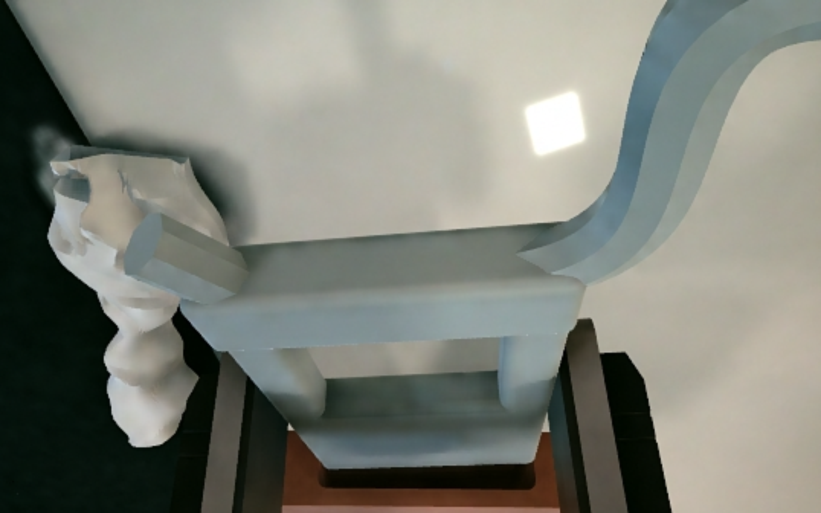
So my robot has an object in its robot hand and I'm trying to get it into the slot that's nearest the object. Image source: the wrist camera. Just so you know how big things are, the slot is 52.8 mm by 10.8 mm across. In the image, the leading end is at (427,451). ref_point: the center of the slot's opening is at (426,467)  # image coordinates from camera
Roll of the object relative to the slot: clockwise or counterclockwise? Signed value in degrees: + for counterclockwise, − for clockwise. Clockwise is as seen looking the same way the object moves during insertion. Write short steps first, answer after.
Across its leading end, its midline runs from (324,454) to (533,447)
Matched to the slot, that would run from (324,454) to (533,447)
So it's rolled about 0°
Final answer: 0

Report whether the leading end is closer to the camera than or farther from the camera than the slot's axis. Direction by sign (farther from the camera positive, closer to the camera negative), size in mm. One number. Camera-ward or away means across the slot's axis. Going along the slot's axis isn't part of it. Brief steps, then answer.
Leading end at (427,451), slot at (426,467)
Gap along the axis ≈ 5.6 mm
Pushed straight in, it lands at (425,459)
Its miss has a component of 7.0 px farther from the camera
Scale that way ≈ 3.9 px/mm
Offset = 7.0 / 3.9 = 1.8 mm
Final answer: +1.8

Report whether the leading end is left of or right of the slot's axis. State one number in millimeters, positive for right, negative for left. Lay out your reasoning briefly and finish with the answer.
Leading end at (427,451), slot at (426,467)
Gap along the axis ≈ 5.6 mm
Pushed straight in, it lands at (425,459)
Its miss has a component of 1.4 px left
Scale that way ≈ 4.1 px/mm
Offset = 1.4 / 4.1 = 0.3 mm
Final answer: -0.3

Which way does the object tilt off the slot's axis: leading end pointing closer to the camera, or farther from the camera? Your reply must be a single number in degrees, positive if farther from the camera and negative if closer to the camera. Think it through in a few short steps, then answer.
If it were straight, the object would be seen about 22° from end-on
It's seen about 15° from end-on
Its back end leans 22 - 15 = 7° closer to the camera, so its leading end points farther from the camera
Final answer: +7

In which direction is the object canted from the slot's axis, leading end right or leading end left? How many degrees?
Right, 6 deg
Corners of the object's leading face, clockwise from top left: (325,438), (531,431), (535,464), (324,470)
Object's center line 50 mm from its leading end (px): (406,375)
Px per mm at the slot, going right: 4.1
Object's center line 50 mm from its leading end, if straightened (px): (443,345)
